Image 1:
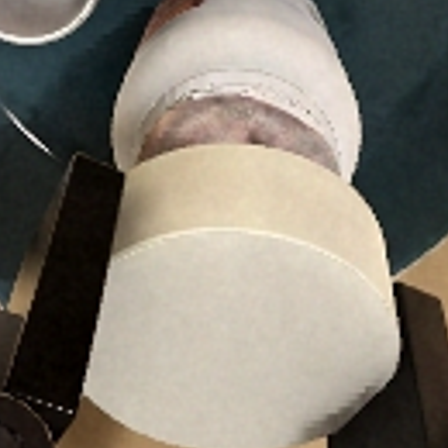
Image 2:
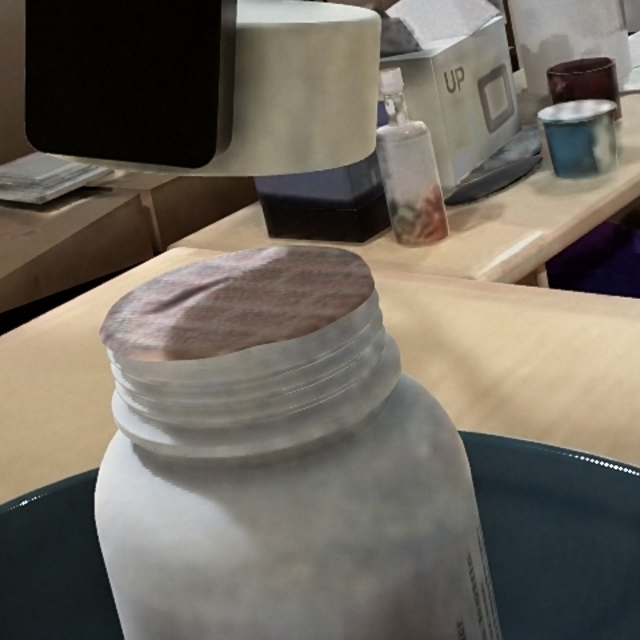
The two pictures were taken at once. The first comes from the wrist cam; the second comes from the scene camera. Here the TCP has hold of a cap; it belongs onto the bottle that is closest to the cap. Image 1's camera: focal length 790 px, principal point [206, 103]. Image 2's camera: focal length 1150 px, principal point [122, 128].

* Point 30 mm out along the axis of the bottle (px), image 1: [231, 297]
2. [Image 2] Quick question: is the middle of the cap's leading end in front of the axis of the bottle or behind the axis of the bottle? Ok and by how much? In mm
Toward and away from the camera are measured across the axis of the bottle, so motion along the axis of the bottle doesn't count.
In front, 0.1 mm
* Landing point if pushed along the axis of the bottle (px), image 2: [234, 296]
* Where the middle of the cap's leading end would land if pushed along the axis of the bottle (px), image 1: [232, 195]
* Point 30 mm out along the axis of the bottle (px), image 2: [187, 74]
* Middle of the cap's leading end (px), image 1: [231, 262]
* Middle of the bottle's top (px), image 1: [232, 197]
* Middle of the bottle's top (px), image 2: [237, 295]
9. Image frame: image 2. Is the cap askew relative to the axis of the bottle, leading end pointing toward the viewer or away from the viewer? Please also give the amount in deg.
Toward, 1 degree
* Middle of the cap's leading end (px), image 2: [199, 139]
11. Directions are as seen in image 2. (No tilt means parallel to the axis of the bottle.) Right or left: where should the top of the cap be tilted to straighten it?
left
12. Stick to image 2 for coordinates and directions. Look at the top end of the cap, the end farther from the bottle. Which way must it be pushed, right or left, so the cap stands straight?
Left
